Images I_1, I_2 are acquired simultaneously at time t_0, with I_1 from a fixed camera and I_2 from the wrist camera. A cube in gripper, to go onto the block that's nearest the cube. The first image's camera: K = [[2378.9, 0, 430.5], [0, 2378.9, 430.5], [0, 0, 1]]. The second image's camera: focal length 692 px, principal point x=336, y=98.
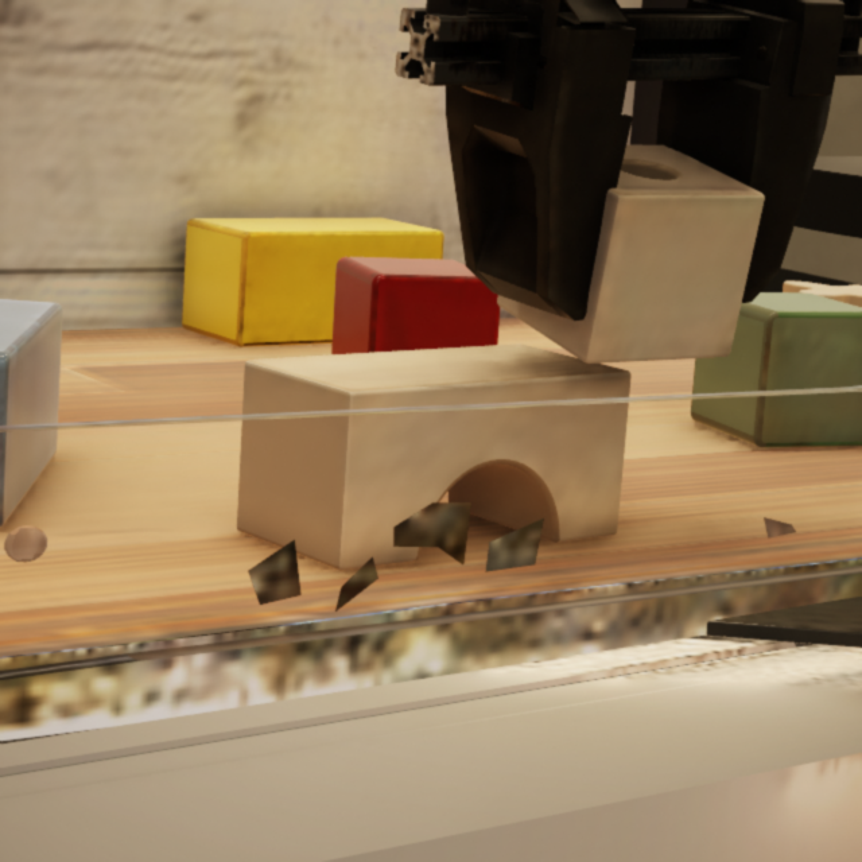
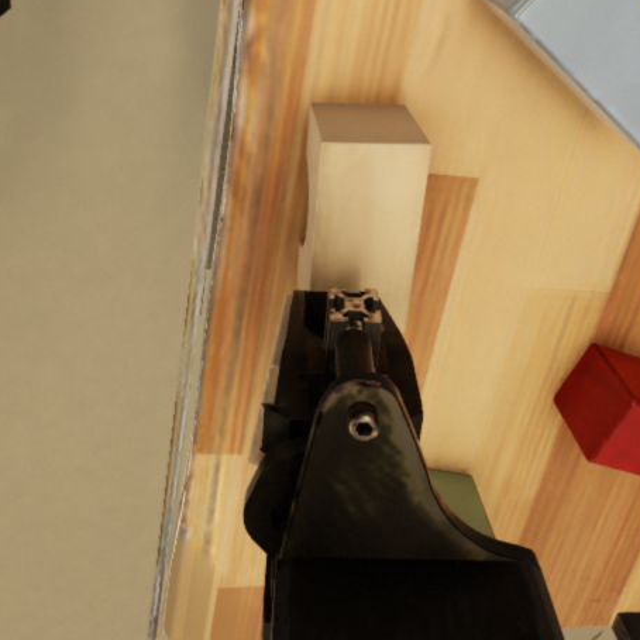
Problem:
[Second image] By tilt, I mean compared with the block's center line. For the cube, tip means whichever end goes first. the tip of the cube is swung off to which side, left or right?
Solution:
right
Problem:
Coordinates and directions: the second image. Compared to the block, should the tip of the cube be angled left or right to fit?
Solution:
Left.
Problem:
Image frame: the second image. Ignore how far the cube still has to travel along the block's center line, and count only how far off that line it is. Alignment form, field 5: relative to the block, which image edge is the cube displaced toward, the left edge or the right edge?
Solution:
Left edge
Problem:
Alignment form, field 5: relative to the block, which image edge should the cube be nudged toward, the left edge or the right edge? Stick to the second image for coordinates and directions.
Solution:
Right edge
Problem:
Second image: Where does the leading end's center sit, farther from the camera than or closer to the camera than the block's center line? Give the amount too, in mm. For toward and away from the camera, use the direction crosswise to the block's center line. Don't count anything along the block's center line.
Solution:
25.4 mm farther
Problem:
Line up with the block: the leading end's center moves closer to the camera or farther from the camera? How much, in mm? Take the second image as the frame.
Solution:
25.4 mm closer
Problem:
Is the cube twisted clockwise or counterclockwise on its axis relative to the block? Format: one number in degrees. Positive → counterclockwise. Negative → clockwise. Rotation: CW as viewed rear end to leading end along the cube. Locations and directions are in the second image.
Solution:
-8
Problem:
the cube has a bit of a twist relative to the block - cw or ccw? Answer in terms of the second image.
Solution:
cw
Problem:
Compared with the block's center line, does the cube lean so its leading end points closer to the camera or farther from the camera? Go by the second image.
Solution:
farther
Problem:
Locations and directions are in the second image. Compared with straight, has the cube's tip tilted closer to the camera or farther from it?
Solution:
Farther from the camera.
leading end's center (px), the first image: x=612, y=331
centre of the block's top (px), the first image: x=442, y=365
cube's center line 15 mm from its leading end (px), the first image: x=628, y=248
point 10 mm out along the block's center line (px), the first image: x=446, y=305
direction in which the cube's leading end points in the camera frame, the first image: [-0.15, 0.92, 0.35]
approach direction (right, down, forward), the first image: [-0.07, 0.98, 0.19]
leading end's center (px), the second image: x=326, y=348
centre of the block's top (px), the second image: x=366, y=245
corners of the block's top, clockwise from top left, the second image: x=320, y=142, x=433, y=144, x=405, y=334, x=304, y=338
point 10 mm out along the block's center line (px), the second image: x=373, y=267
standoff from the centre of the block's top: 6.0 mm
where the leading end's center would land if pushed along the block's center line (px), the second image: x=323, y=334
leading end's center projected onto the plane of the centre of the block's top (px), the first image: x=609, y=365
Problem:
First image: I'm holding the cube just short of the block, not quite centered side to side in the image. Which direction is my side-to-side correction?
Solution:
Leftward.
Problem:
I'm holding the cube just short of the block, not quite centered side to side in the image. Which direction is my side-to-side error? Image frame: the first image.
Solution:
Rightward.
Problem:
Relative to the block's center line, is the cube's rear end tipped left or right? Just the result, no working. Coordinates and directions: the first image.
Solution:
right
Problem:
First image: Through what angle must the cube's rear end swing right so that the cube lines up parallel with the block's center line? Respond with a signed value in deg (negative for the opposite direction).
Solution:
-5
